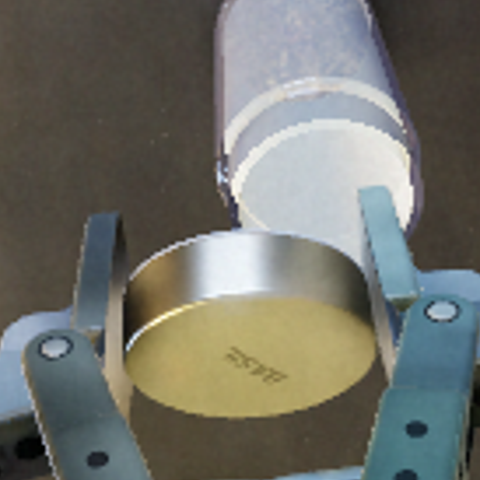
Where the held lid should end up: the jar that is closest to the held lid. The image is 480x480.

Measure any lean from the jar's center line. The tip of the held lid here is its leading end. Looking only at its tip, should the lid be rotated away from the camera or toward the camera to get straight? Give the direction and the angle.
Away from the camera, 19°

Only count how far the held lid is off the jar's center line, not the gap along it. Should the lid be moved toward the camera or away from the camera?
toward the camera

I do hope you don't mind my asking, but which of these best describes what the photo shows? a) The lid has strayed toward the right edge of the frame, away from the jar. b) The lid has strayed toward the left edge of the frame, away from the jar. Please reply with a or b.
b
